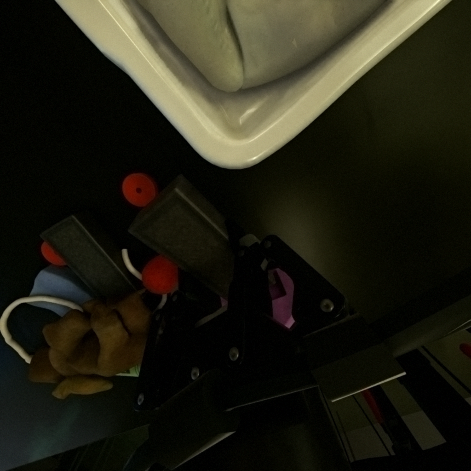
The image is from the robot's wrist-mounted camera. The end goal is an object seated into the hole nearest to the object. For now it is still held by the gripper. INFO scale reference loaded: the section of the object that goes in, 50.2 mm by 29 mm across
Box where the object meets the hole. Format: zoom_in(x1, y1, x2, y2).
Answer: zoom_in(130, 150, 310, 330)
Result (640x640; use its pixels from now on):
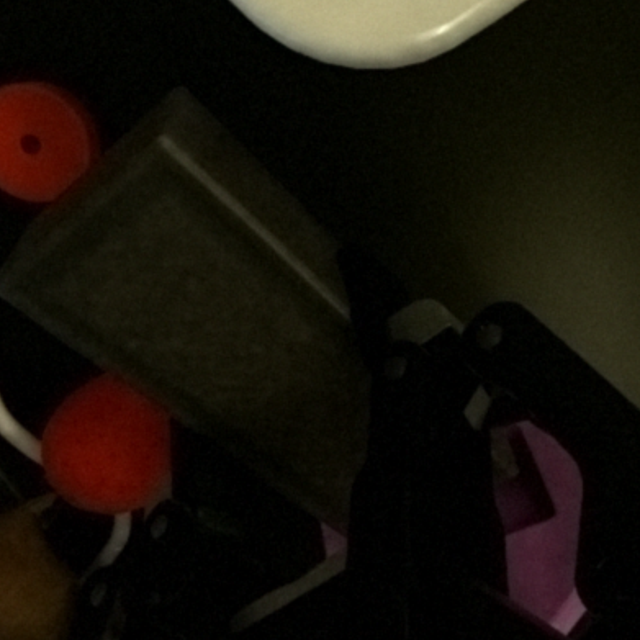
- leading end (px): x=437, y=480

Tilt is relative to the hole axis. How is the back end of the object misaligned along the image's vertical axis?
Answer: Tilted up

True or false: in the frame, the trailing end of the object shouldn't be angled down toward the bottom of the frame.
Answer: False
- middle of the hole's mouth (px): x=453, y=499
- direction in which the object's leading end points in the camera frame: [0.62, 0.61, 0.49]
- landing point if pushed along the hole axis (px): x=446, y=493

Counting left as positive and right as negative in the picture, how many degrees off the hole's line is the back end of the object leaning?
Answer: 18°

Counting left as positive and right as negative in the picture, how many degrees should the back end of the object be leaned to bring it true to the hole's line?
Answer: -18°

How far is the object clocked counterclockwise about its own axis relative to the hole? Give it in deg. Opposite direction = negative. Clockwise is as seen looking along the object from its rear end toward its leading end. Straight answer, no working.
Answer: +1

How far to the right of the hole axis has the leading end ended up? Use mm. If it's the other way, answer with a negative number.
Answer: -2.1

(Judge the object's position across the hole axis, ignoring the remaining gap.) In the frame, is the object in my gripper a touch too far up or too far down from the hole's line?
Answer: up
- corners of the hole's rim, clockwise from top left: x=362, y=484, x=518, y=422, x=558, y=516, x=384, y=581
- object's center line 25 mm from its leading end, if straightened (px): x=410, y=442
